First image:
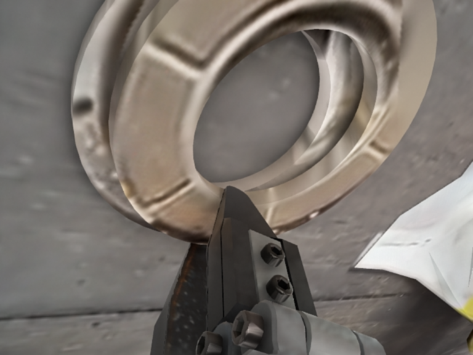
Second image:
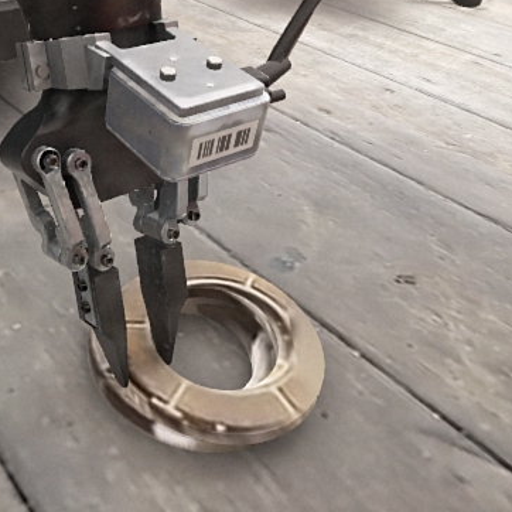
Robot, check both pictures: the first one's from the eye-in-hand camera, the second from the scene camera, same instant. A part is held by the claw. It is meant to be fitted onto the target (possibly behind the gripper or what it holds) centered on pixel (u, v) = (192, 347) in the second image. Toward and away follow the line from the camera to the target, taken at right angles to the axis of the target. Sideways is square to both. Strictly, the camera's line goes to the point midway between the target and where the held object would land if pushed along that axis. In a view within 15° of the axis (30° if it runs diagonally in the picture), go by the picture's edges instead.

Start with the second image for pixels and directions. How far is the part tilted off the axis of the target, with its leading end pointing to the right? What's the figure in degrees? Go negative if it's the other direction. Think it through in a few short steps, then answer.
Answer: Leading end at (211, 344)
10 mm back along its center line: (214, 330)
If it were straight, that would be at (214, 329)
The difference has a component of 0.2 px to the left
At about 2.16 px/mm, that's 0.2 / 2.16 = 0.1 mm
Its rear end leans asin(0.1 / 10) = 1° that way, so its leading end points to the right
Answer: 1

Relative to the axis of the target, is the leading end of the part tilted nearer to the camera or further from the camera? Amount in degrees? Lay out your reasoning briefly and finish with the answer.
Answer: Leading end at (211, 344)
10 mm back along its center line: (214, 330)
If it were straight, that would be at (214, 329)
The difference has a component of 1.0 px nearer to the camera
At about 1.47 px/mm, that's 1.0 / 1.47 = 0.7 mm
Its rear end leans asin(0.7 / 10) = 4° that way, so its leading end points further from the camera
Answer: 4 deg further
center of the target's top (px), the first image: (247, 119)
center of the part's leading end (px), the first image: (279, 118)
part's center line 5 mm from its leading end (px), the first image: (287, 127)
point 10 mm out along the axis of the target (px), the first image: (260, 135)
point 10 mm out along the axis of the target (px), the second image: (195, 332)
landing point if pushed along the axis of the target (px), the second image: (209, 352)
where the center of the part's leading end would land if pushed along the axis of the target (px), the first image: (271, 110)

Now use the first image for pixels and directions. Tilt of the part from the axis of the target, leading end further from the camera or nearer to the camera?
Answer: nearer

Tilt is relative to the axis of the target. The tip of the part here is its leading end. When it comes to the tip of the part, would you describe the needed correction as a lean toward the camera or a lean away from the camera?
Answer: Away
